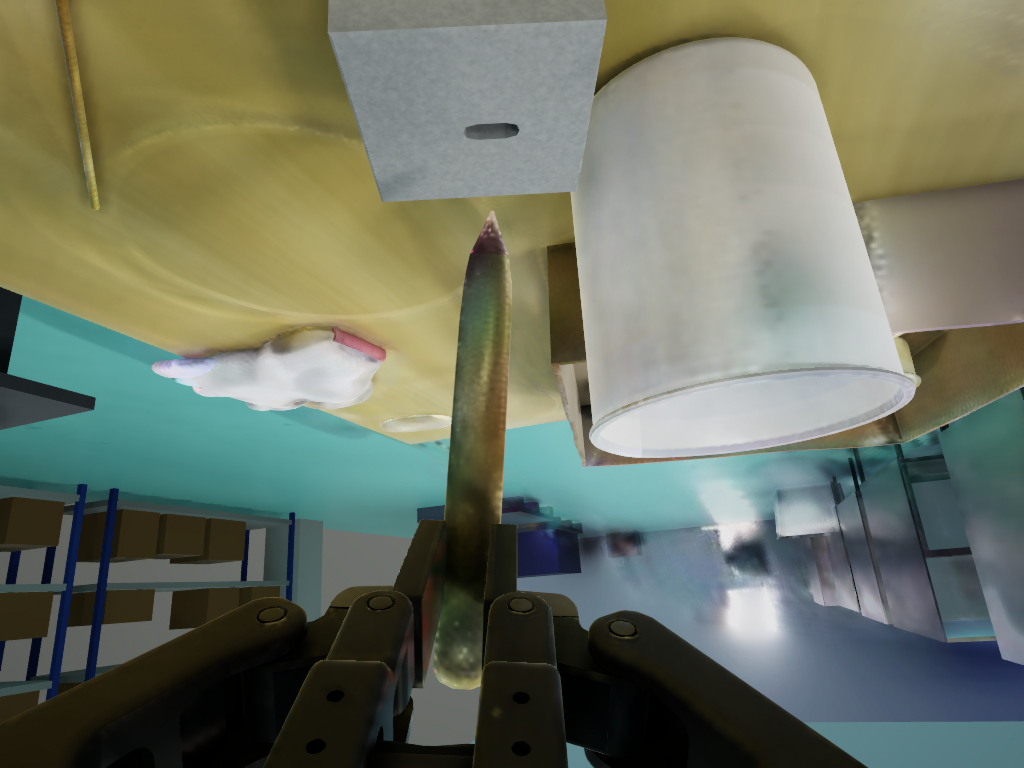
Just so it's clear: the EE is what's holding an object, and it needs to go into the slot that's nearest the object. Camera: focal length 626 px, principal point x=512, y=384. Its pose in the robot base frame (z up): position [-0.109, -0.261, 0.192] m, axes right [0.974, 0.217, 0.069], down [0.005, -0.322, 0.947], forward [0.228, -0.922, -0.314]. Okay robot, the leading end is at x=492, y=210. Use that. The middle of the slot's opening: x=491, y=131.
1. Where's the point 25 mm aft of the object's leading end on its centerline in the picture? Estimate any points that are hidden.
x=487, y=285

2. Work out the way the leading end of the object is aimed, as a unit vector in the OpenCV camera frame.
[0.05, -0.96, 0.26]

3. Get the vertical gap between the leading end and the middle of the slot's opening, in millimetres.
29.7

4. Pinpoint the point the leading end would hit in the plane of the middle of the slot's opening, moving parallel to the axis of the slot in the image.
x=486, y=131

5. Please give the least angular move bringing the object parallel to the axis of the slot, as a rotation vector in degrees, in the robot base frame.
[-5, 6, 0]

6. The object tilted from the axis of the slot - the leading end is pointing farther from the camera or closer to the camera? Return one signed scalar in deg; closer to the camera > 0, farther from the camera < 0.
3

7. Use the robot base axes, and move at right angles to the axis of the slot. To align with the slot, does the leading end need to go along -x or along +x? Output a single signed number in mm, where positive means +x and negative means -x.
1.5

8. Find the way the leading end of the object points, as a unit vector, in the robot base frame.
[0.11, 0.08, -0.99]

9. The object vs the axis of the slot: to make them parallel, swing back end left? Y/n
No

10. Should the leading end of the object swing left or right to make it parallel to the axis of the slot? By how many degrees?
7 degrees left

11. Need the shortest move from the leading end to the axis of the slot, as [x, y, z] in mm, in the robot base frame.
[1.5, 0.2, 0.0]
